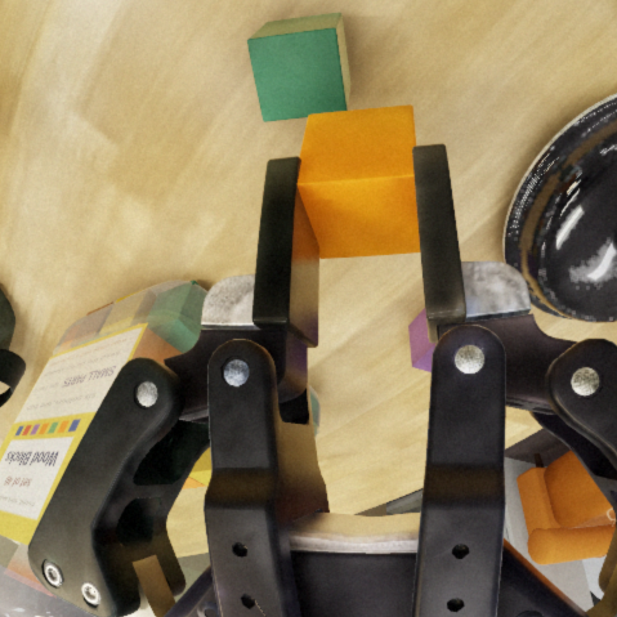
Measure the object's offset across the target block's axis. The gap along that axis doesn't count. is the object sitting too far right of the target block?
yes
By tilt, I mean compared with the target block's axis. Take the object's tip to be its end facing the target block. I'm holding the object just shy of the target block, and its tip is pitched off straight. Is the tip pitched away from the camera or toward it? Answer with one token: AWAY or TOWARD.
TOWARD
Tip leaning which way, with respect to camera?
Toward the camera.
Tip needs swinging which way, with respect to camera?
Away from the camera.
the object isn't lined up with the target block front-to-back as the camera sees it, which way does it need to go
forward, toward the camera
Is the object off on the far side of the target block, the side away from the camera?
Yes
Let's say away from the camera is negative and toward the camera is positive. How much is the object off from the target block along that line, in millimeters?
-10.0 mm
